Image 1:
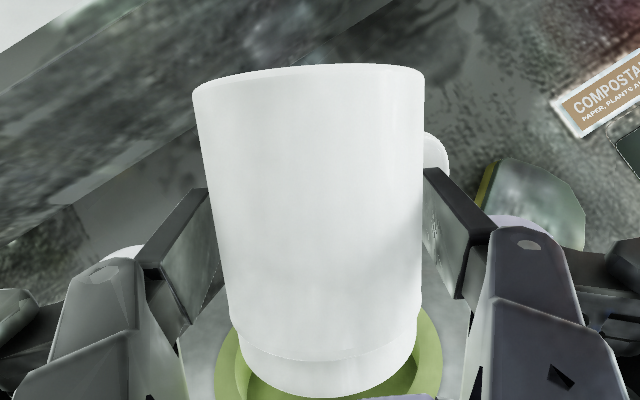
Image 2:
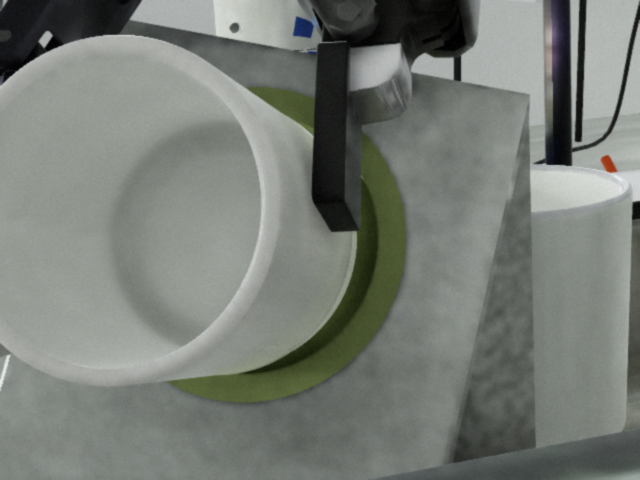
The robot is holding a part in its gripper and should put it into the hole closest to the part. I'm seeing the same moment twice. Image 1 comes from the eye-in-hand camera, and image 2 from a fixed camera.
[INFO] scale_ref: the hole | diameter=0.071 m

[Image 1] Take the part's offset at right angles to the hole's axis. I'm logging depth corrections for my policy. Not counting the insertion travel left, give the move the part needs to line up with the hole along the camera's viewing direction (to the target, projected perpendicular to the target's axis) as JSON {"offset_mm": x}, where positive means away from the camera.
{"offset_mm": -0.7}

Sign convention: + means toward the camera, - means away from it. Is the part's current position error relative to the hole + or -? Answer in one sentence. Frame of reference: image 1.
The error is -.

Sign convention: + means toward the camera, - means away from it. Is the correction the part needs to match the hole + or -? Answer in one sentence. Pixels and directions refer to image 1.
The correction is +.

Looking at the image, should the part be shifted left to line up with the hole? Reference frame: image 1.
Yes

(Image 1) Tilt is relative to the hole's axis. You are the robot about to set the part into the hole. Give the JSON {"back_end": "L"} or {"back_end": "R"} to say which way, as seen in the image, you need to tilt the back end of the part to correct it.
{"back_end": "L"}

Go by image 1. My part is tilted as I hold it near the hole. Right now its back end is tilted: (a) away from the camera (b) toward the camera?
a
